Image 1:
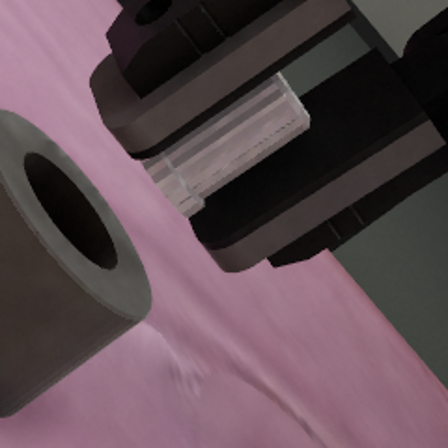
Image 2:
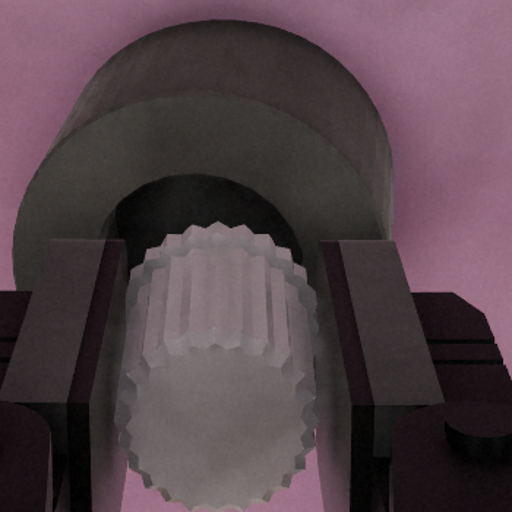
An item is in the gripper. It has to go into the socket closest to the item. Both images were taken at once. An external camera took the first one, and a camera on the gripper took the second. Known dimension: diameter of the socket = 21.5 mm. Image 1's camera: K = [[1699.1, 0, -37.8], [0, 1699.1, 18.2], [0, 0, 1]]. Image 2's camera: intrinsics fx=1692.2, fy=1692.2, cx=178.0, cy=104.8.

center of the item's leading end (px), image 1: [152, 166]
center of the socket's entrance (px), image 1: [70, 210]
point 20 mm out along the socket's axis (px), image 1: [174, 130]
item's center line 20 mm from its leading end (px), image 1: [263, 90]
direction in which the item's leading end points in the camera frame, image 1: [-0.80, 0.57, 0.16]
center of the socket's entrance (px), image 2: [198, 273]
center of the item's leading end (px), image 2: [218, 316]
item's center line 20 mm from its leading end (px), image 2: [216, 409]
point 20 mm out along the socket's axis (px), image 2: [171, 367]
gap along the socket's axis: 13 mm
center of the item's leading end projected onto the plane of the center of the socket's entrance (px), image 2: [233, 257]
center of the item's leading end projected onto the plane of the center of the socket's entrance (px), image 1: [84, 217]

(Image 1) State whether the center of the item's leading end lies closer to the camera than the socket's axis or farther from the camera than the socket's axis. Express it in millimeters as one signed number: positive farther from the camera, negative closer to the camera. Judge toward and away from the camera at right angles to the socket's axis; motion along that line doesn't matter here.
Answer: +3

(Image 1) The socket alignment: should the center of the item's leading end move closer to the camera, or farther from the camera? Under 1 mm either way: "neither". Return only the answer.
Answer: closer

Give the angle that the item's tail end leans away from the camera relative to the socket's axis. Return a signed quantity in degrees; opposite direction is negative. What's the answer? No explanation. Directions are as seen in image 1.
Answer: +6

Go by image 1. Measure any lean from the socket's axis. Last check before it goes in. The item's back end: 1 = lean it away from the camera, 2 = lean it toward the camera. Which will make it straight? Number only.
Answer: 2

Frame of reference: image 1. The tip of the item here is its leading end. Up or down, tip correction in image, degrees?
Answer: Down 3°
